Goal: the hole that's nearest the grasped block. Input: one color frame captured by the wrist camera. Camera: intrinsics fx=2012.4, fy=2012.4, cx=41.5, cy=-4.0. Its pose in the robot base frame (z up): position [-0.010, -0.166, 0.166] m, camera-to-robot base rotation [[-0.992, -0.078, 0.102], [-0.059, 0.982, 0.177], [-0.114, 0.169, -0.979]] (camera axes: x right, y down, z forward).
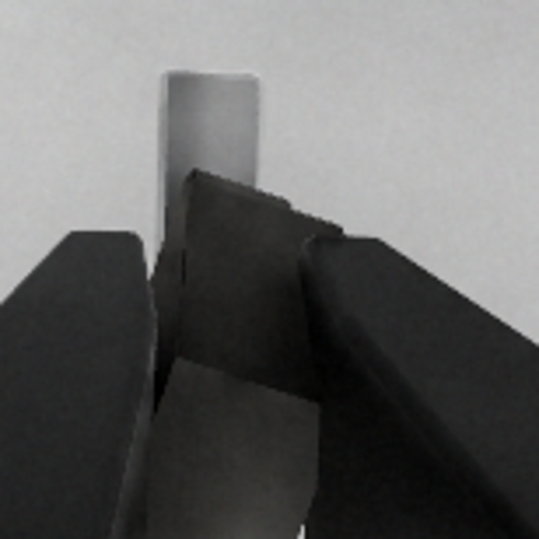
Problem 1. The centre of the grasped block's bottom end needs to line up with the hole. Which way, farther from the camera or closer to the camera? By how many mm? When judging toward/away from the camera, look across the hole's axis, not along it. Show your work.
Leading end at [192, 319], hole at [206, 196]
Gap along the axis ≈ 28.5 mm
Pushed straight in, it lands at [207, 198]
Its miss has a component of 1.6 px farther from the camera
Scale that way ≈ 12.59 px/mm
Offset = 1.6 / 12.59 = 0.1 mm
=> closer, 0.1 mm
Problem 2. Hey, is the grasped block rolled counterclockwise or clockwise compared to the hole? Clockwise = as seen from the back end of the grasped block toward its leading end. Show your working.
Across its leading end, its midline runs from [143, 303] to [241, 335]
Matched to the hole, that would run from [140, 318] to [244, 320]
So it's rolled about 18° clockwise
=> clockwise
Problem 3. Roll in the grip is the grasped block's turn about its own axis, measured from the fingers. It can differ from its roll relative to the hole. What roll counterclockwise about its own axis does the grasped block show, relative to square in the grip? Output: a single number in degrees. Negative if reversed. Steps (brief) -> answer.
Across its leading end, its midline runs from [143, 303] to [241, 335]
Square in the fingers, that would run from [140, 318] to [244, 320]
So it's rolled about 17° clockwise
=> -17
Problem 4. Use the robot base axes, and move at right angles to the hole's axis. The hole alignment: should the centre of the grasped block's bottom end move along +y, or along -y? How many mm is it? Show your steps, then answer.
Move right ≈ -0.1 mm, along [-1.00, 0.05, 0.00]
Move farther from the camera ≈ -0.1 mm, along [0.05, 1.00, 0.00]
y: -0.1 × 0.05 + -0.1 × 1.0 = -0.1 mm
=> -y, 0.1 mm
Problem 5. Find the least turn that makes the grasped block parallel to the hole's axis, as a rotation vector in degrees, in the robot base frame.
[-2, 6, 0]
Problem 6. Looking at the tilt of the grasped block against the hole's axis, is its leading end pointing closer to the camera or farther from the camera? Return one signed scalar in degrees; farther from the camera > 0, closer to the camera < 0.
2
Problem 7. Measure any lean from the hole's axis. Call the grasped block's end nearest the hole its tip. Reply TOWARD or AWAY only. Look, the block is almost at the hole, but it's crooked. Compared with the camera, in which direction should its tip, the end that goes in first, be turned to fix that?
TOWARD
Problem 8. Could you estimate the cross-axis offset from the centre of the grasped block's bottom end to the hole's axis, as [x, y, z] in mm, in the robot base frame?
[0.1, -0.1, 0.0]
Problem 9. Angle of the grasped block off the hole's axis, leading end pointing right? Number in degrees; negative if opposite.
-6
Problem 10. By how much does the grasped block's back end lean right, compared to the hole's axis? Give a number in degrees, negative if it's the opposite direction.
6
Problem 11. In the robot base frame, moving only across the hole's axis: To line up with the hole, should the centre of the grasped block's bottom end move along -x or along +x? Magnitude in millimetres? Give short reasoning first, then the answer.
Move right ≈ -0.1 mm, along [-1.00, 0.05, 0.00]
Move farther from the camera ≈ -0.1 mm, along [0.05, 1.00, 0.00]
x: -0.1 × -1.0 + -0.1 × 0.05 = 0.1 mm
=> +x, 0.1 mm
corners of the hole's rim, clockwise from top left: [160, 70], [260, 74], [252, 321], [154, 315]
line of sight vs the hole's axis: 16°
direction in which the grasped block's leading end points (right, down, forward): [0.00, -0.14, 0.99]
